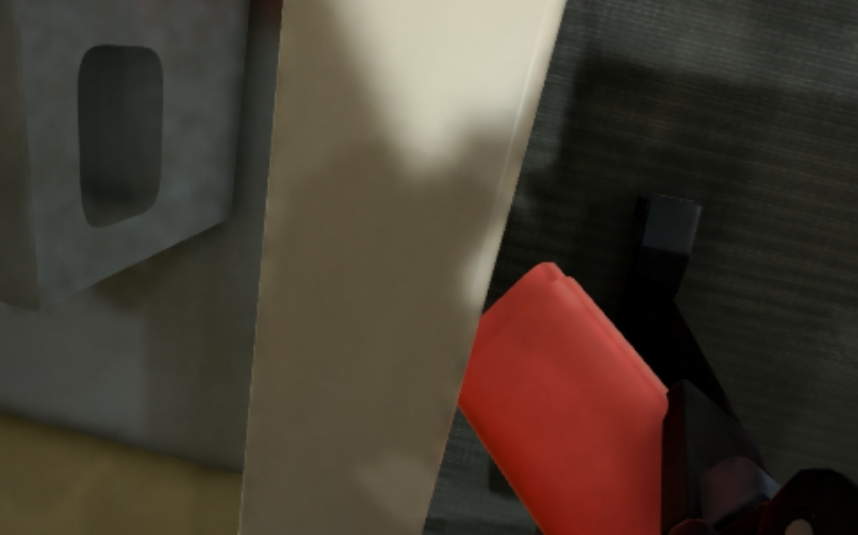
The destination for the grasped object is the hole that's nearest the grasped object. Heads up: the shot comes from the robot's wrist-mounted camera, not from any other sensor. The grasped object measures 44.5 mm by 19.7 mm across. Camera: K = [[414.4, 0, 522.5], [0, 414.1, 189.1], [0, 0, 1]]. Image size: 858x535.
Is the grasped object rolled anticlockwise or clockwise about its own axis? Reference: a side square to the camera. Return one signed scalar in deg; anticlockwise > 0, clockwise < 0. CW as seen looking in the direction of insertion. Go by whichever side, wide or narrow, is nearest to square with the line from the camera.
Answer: +23
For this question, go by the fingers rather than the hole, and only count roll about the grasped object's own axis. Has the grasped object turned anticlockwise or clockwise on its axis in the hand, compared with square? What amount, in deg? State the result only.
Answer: Clockwise, 12°
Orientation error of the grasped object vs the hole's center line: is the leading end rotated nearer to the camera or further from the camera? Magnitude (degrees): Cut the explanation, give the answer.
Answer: Further, 20°
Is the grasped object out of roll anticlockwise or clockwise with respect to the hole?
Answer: Clockwise
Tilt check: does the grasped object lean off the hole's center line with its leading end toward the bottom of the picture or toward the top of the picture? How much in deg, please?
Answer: Up, 34°
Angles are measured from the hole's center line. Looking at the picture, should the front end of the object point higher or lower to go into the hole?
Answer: lower
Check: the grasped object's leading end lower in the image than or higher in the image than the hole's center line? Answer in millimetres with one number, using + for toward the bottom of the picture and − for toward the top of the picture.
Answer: +16.0
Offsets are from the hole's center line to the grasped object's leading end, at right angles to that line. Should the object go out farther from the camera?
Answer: No
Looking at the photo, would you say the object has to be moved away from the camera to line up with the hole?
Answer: No
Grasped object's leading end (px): [496, 311]
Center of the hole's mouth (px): [124, 138]
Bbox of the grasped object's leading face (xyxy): [437, 261, 552, 362]
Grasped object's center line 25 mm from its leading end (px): [553, 388]
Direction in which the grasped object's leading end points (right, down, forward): [-0.62, -0.69, 0.37]
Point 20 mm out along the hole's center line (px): [202, 161]
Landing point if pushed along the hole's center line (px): [138, 207]
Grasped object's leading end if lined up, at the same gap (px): [515, 254]
